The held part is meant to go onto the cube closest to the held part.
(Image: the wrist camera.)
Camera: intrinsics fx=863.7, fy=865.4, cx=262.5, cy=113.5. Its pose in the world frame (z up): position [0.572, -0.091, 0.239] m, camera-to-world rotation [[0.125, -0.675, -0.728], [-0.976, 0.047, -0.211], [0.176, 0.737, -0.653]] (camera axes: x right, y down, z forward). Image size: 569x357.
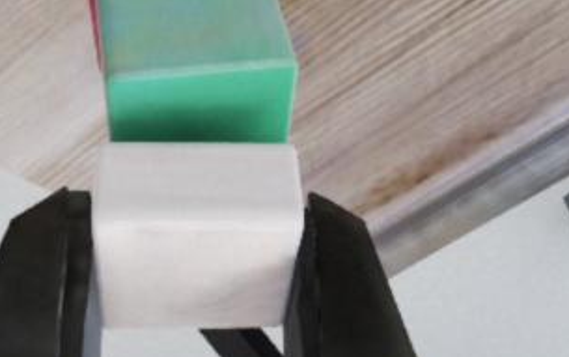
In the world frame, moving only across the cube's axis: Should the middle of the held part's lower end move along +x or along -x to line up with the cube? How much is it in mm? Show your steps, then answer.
Move right ≈ 3.0 mm, along [0.17, -0.99, 0.00]
Move to the far side ≈ -6.0 mm, along [-0.99, -0.17, 0.00]
x: 3.0 × 0.17 + -6.0 × -0.99 = 6.4 mm
=> +x, 6.4 mm

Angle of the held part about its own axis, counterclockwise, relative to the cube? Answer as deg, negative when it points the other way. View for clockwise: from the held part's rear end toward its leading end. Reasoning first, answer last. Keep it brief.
Across its leading end, its midline runs from [101, 199] to [284, 199]
Matched to the cube, that would run from [101, 200] to [284, 198]
So it's rolled about 1° clockwise
=> -1

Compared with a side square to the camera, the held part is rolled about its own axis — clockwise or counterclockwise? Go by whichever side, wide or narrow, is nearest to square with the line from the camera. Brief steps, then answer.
Across its leading end, its midline runs from [101, 199] to [284, 199]
Square to the camera, that would run from [101, 201] to [284, 197]
So it's rolled about 2° clockwise
=> Clockwise

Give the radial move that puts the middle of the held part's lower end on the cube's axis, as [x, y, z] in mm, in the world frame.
[6.4, -1.9, 0.0]

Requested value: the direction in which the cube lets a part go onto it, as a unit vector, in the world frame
[0.00, 0.00, -1.00]

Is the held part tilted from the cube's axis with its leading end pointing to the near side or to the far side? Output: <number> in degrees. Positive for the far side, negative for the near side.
+1

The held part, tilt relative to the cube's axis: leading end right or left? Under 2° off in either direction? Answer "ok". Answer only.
Right

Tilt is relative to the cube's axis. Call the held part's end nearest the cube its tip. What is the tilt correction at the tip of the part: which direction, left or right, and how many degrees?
Left, 6°

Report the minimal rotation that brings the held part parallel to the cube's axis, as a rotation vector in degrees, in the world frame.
[6, 1, 0]

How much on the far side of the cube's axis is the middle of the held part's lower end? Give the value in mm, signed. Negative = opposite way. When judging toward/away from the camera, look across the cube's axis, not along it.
+6.0
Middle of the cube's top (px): [202, 135]
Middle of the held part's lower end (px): [194, 199]
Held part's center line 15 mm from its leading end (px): [195, 281]
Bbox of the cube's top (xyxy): [103, 62, 301, 200]
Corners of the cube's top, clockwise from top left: [103, 77], [301, 62], [284, 183], [114, 200]
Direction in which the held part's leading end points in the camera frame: [-0.06, -0.74, 0.66]
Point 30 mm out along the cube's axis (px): [230, 299]

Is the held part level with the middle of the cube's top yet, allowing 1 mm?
No
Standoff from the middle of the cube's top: 7.8 mm
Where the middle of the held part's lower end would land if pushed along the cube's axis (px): [188, 161]
